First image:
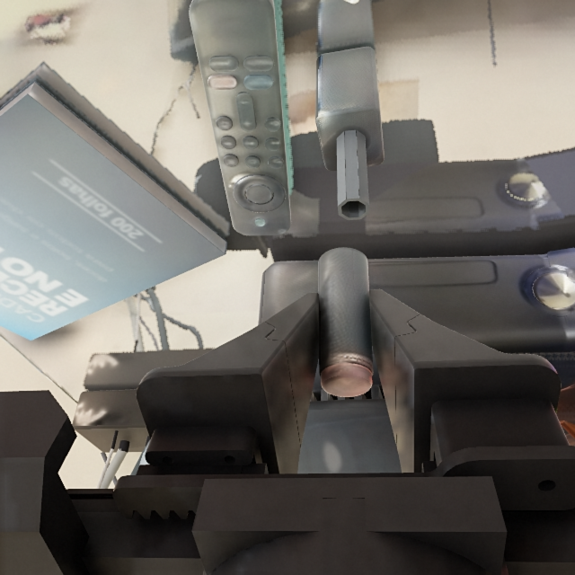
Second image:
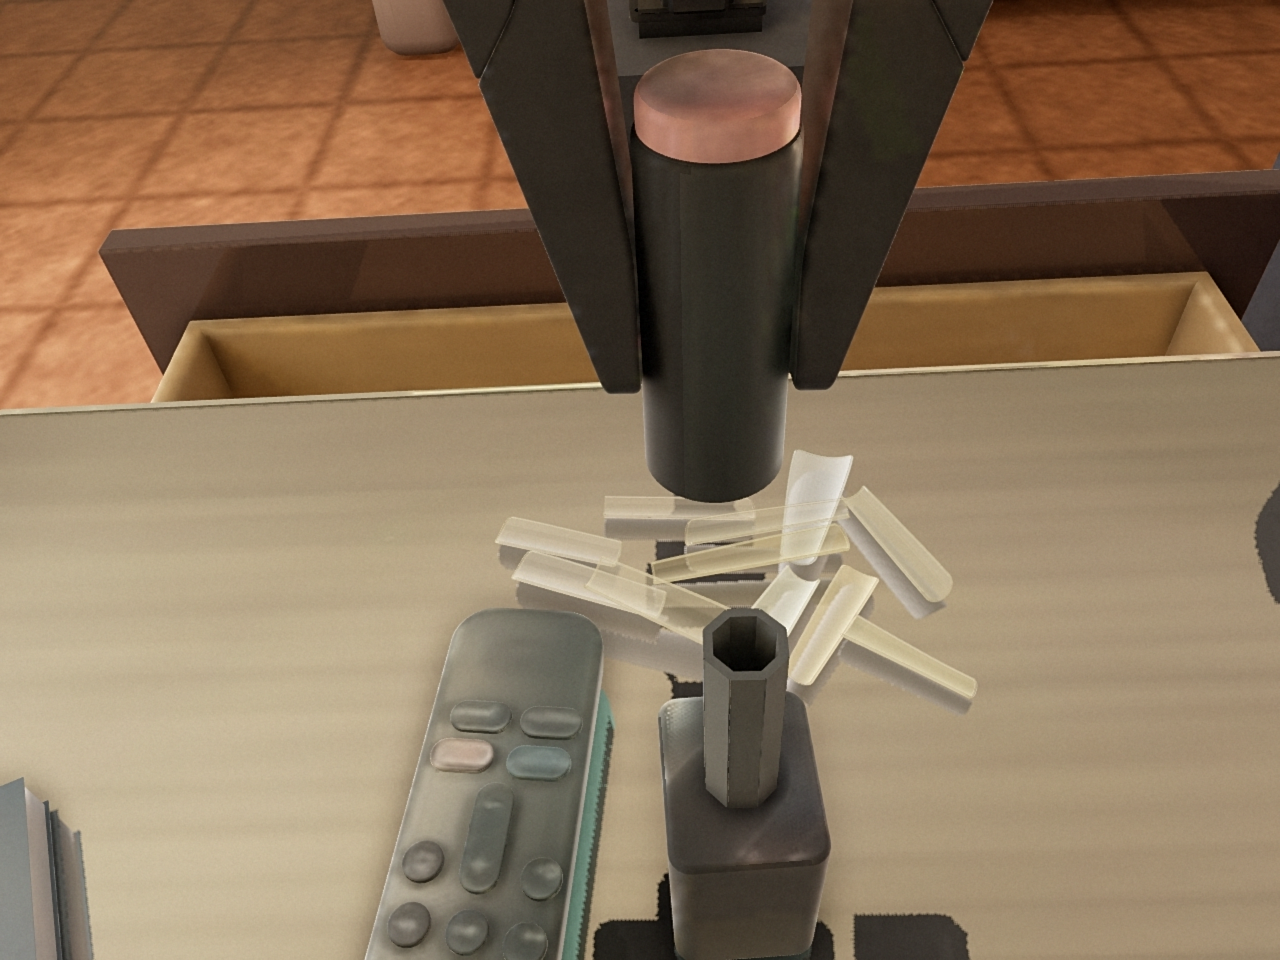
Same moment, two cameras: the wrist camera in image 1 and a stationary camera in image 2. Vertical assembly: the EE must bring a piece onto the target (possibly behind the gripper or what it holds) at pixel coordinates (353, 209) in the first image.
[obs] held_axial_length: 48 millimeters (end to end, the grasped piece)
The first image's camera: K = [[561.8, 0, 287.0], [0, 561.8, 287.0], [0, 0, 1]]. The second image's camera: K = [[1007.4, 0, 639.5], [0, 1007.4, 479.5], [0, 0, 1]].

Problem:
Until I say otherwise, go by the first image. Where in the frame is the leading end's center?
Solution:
(342, 263)
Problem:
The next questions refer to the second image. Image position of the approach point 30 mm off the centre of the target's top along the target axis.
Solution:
(751, 502)
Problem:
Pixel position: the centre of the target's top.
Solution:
(745, 643)
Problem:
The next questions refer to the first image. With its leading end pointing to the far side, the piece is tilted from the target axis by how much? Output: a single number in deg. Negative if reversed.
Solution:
1
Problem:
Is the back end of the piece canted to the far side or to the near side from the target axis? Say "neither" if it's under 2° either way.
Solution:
neither
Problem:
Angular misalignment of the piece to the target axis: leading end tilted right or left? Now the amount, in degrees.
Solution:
0°
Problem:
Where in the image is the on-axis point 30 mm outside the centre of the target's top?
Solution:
(355, 271)
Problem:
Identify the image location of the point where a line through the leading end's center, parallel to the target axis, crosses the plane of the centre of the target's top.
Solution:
(341, 197)
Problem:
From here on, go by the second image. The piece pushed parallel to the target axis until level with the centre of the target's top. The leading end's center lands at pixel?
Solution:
(714, 603)
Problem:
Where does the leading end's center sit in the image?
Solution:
(714, 452)
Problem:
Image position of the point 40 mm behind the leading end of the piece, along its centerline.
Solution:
(716, 154)
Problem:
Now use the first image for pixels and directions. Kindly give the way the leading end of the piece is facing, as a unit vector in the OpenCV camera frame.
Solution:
[0.04, -0.81, 0.59]
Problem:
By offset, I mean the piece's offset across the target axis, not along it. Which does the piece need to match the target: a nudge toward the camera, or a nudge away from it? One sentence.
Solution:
It needs a nudge away from the camera.
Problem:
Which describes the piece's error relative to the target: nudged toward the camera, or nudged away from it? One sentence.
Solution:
It's nudged toward the camera.
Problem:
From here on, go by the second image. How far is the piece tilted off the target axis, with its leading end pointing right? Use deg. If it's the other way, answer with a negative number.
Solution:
0
